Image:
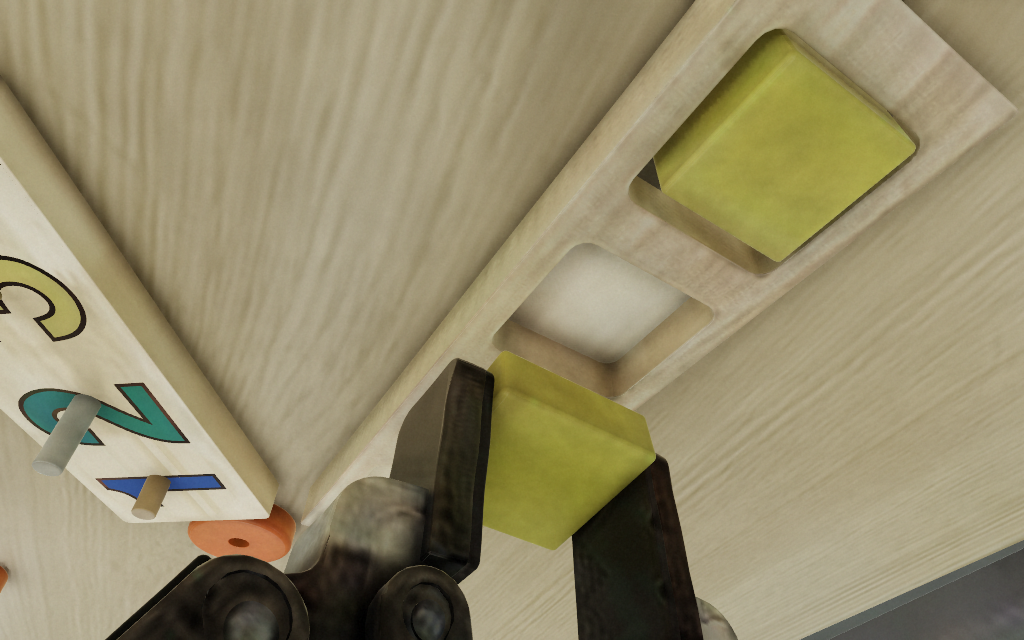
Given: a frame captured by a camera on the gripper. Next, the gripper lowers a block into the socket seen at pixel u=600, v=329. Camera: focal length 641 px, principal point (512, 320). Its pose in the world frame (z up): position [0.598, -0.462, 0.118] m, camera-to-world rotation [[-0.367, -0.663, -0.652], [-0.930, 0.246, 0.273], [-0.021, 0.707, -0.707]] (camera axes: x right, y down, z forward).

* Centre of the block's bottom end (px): (529, 435)
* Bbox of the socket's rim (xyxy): [484, 236, 722, 401]
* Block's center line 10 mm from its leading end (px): (532, 477)
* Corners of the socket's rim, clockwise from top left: (582, 236), (722, 314), (614, 401), (484, 344)
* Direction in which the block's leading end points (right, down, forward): [-0.03, -0.59, 0.81]
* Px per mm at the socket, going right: 4.3
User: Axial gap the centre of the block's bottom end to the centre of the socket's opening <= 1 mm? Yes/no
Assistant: No
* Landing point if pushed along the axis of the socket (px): (529, 308)
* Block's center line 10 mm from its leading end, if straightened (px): (529, 482)
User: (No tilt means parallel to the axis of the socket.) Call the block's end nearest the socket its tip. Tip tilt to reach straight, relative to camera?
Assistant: 8° toward the camera.
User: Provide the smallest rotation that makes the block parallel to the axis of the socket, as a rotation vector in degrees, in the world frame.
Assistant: [-6, -7, 0]
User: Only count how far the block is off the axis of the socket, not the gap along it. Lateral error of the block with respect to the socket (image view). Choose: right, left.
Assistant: Left
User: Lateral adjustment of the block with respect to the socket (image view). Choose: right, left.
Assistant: Right
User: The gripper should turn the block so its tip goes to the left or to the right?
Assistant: So the tip goes to the right.
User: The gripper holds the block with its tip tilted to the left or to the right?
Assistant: The tip is tilted to the left.
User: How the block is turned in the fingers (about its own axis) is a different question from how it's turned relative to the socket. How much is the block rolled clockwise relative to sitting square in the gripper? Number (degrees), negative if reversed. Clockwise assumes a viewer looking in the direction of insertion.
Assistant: 0
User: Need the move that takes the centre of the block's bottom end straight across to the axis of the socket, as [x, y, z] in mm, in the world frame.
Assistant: [-12.1, -13.0, 0.0]
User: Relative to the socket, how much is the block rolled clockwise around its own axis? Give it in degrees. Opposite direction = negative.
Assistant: 0
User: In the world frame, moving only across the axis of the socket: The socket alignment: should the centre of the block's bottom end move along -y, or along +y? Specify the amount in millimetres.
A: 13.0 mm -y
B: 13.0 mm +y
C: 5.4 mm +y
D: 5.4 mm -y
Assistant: A
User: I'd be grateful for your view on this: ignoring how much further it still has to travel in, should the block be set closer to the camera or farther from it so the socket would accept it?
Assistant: farther
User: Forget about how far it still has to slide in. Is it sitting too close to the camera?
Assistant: Yes
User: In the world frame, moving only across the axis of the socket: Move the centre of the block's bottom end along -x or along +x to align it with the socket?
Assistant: -x
